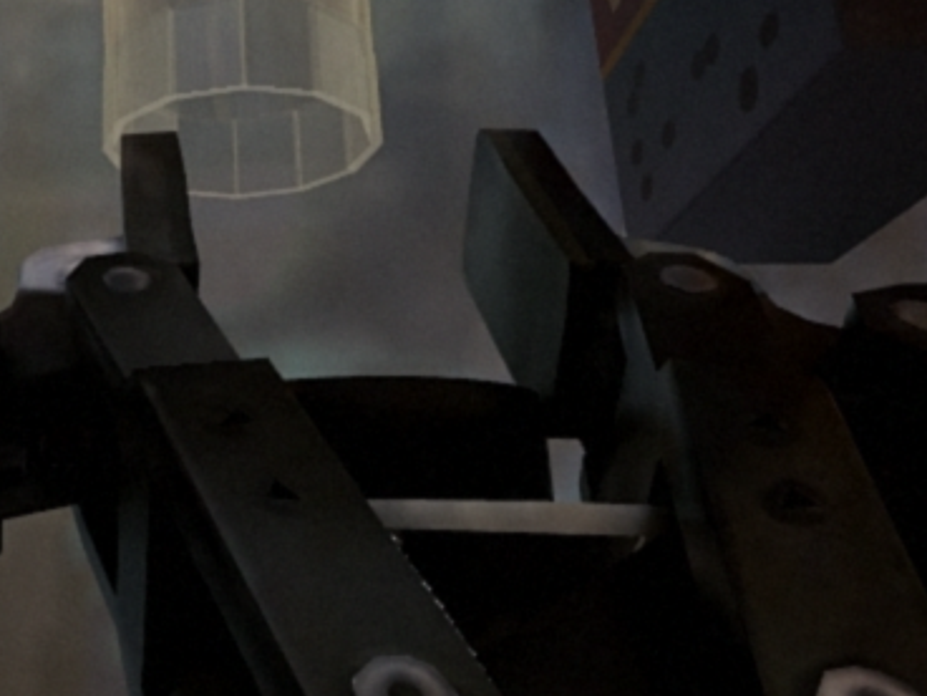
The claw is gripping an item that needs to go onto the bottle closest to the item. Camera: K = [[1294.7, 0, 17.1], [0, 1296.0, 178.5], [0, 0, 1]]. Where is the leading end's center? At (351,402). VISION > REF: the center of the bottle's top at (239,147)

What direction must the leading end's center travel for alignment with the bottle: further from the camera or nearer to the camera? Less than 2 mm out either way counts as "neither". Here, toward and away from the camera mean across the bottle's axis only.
further
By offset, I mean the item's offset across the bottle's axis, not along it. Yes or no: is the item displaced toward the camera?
Yes
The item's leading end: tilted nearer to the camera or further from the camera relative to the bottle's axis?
nearer
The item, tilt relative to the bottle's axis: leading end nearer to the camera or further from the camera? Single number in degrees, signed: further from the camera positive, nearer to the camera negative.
-5
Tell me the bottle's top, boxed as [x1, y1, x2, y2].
[103, 86, 381, 197]
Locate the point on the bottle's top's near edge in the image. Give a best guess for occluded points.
(231,86)
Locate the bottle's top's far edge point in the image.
(246,197)
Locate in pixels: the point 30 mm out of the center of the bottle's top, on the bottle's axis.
(247,376)
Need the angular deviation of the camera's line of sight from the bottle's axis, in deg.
66
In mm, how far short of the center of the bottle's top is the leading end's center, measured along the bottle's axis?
34.0 mm
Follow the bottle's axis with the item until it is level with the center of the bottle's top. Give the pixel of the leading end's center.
(334,132)
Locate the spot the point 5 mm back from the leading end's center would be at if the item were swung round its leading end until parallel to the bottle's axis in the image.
(354,446)
